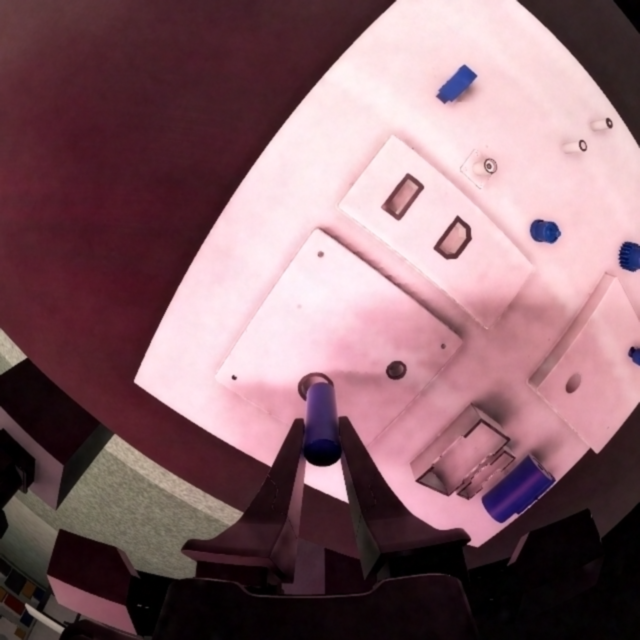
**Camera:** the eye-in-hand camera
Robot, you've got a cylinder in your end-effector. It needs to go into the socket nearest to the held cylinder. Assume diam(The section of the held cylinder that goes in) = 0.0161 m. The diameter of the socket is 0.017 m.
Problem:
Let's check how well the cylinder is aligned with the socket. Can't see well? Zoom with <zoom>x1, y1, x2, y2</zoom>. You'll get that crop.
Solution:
<zoom>210, 330, 370, 490</zoom>
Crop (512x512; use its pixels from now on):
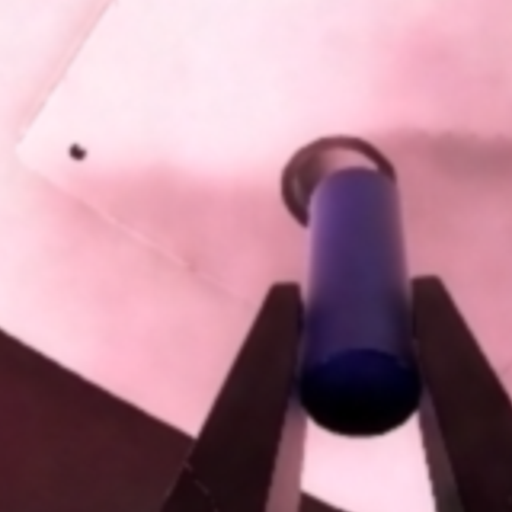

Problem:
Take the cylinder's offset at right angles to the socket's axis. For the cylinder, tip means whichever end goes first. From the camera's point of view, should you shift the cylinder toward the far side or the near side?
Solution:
The far side

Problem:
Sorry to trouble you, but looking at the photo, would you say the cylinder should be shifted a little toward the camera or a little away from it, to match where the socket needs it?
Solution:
away

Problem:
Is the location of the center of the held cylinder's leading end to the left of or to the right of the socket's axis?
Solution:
Right

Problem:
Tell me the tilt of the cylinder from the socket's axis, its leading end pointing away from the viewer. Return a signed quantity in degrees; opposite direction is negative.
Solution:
1
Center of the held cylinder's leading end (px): (356, 206)
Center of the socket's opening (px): (338, 188)
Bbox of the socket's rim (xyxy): [293, 148, 384, 226]
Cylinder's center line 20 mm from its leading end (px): (357, 271)
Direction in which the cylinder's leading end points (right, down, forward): [0.00, -0.30, 0.95]
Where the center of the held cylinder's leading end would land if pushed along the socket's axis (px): (356, 159)
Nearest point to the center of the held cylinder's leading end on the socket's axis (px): (337, 236)
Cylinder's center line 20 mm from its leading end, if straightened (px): (357, 273)
